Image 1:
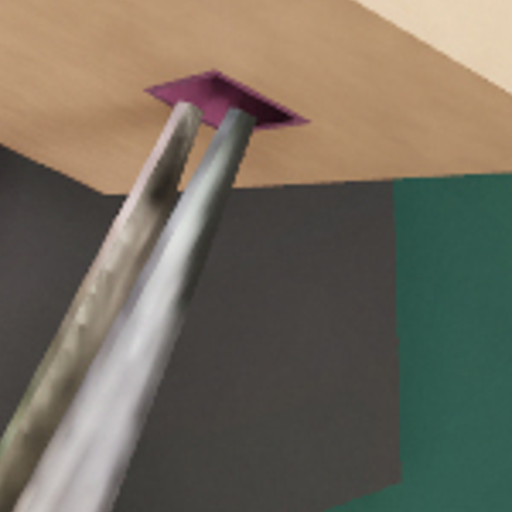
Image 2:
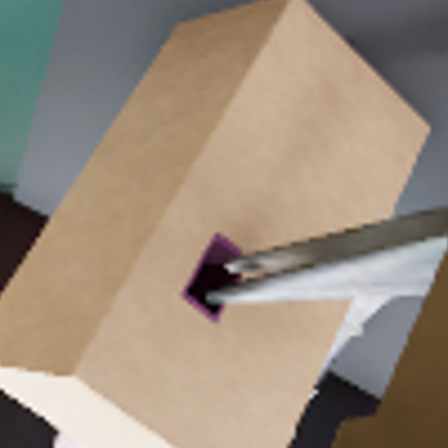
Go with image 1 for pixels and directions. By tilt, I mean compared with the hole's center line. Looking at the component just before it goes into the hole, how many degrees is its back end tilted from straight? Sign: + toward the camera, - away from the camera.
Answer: -6°

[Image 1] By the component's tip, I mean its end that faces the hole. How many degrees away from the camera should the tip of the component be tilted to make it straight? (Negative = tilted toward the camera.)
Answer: 6°

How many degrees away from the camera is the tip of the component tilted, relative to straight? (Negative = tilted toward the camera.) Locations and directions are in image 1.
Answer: -6°

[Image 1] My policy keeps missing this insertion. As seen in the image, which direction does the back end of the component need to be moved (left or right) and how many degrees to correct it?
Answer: Right, 3 degrees

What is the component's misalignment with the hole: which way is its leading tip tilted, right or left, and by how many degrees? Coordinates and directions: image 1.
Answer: Right, 3 degrees

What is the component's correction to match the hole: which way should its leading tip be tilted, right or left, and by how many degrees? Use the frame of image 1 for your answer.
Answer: Left, 3 degrees
